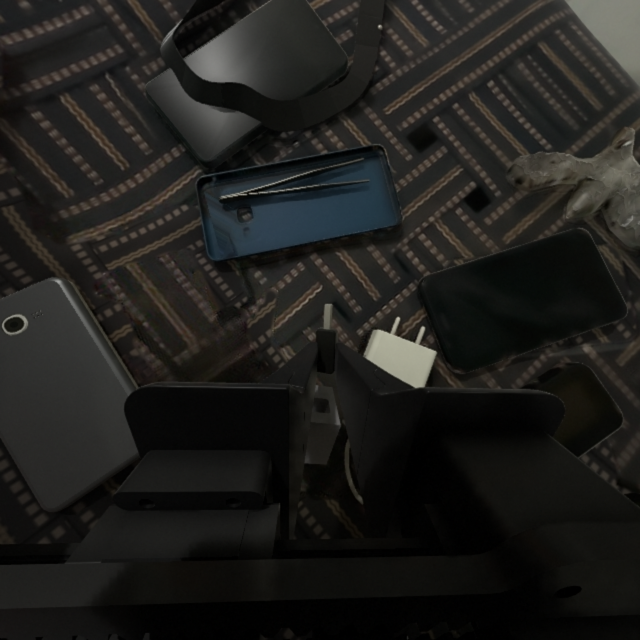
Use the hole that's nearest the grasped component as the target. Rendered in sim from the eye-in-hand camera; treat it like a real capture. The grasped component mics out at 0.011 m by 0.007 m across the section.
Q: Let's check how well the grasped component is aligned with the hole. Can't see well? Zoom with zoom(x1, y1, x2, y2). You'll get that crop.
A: zoom(240, 270, 400, 430)
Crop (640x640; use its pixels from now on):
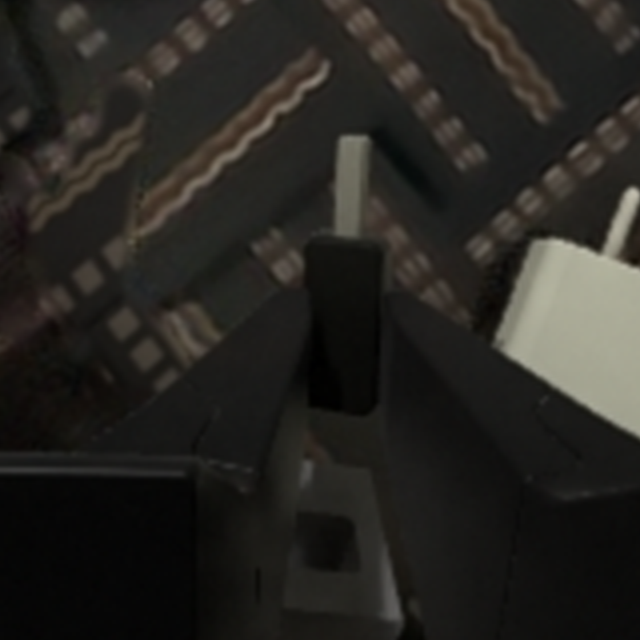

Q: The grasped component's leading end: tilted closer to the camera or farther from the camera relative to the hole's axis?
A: Closer

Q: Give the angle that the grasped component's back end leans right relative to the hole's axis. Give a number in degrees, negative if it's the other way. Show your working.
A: Leading end at (340, 405)
30 mm back along its center line: (351, 190)
If it were straight, that would be at (398, 209)
The difference has a component of 52.7 px left
At about 7.78 px/mm, that's 52.7 / 7.78 = 6.8 mm
Its back end leans asin(6.8 / 30) = 13° that way, so its leading end points right
So: -13

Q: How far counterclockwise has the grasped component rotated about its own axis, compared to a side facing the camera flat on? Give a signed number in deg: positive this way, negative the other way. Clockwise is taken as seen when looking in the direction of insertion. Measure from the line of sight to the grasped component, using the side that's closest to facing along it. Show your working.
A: Across its leading end, its midline runs from (303, 399) to (378, 411)
Square to the camera, that would run from (301, 403) to (379, 407)
So it's rolled about 16° clockwise
So: -16

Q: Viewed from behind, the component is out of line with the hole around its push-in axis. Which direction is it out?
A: Clockwise

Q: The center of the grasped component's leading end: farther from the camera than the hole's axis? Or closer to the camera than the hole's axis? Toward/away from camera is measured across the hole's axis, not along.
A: Farther

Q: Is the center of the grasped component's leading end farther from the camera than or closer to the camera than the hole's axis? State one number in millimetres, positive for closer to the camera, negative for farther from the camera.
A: -7.7

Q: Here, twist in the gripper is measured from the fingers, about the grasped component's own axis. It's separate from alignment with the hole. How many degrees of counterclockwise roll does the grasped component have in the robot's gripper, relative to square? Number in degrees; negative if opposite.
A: -21

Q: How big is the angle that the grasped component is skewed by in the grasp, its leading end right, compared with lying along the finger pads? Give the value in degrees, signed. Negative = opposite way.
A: 0
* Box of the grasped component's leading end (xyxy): [294, 390, 384, 421]
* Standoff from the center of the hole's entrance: 16.8 mm
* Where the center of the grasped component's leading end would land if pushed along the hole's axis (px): (312, 499)
